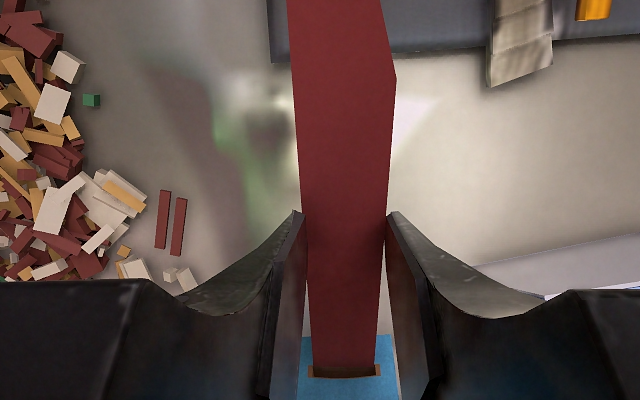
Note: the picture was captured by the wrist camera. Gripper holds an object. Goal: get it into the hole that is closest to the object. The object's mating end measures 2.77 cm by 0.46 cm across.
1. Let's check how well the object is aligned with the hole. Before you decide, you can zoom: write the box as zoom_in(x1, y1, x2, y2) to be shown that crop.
zoom_in(250, 180, 470, 400)
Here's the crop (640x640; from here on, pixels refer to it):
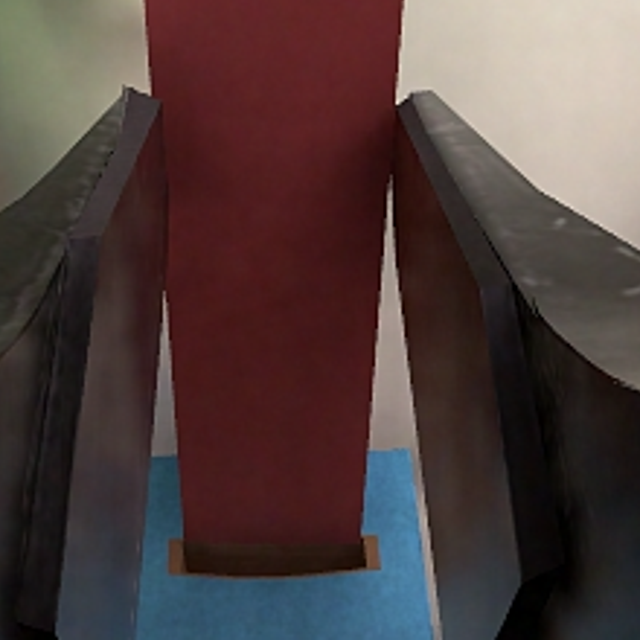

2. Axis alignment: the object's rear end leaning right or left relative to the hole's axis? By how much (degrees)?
Right, 1 deg

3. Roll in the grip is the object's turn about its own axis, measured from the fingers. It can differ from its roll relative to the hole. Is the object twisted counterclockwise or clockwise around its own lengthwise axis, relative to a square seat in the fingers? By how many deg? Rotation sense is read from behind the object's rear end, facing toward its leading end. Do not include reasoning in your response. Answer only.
0 deg

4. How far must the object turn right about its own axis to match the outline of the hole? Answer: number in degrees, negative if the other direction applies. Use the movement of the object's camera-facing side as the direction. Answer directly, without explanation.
1

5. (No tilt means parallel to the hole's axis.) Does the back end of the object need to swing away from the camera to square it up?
No

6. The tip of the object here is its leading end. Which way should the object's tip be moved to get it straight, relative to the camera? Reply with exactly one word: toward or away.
away

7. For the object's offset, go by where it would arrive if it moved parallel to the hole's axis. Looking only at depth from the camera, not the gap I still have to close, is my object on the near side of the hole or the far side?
It's on the far side.
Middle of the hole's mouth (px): x=273, y=557
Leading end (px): x=272, y=532
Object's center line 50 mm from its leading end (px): x=269, y=311
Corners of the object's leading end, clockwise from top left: x=185, y=520, x=359, y=521, x=360, y=544, x=184, y=543
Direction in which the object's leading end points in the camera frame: [0.04, 0.81, 0.59]
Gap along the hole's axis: 4 mm
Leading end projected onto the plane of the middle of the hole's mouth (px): x=272, y=544
